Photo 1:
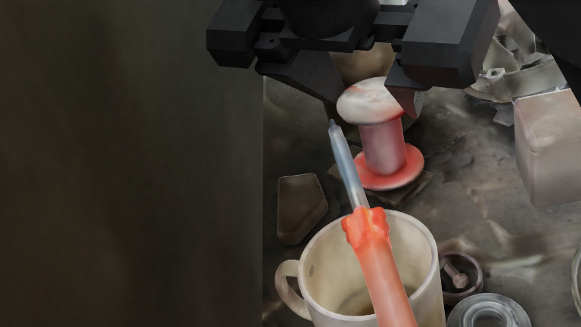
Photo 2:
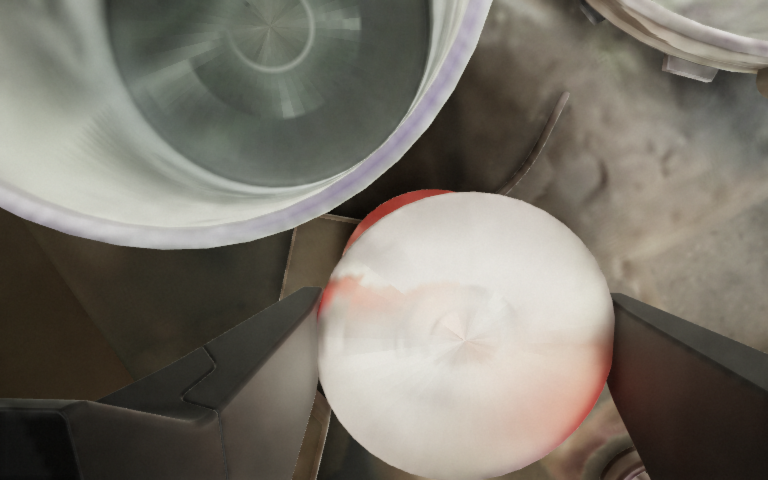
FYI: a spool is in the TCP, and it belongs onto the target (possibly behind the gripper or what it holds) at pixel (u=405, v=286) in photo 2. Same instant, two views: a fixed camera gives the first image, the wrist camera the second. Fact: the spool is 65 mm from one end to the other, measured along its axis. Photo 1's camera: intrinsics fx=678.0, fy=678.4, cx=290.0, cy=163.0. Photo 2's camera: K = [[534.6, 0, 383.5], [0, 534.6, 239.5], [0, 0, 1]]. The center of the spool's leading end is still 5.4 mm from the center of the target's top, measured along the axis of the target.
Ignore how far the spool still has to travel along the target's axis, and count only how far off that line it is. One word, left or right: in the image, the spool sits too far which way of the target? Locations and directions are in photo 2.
right
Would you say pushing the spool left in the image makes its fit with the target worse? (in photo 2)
No
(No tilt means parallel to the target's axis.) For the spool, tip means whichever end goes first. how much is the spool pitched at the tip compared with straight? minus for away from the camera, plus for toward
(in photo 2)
-4°
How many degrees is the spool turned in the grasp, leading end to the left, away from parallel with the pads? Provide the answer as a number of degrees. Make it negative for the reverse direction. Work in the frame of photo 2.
+1
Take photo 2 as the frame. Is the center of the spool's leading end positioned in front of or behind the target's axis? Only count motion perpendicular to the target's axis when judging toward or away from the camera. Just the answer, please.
In front
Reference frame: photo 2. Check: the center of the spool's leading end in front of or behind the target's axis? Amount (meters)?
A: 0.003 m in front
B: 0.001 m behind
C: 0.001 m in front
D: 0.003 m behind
C
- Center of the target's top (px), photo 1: (378, 172)
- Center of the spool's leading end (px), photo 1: (387, 166)
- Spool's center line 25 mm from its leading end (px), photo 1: (382, 142)
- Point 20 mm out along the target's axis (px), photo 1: (374, 155)
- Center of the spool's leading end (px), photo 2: (429, 279)
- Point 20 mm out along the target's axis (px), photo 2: (410, 304)
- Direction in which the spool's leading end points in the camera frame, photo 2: [0.00, -0.10, 0.99]
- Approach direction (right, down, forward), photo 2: [-0.03, -0.18, 0.98]
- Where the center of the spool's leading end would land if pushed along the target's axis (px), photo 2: (427, 275)
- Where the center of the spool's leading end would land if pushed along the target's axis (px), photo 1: (388, 171)
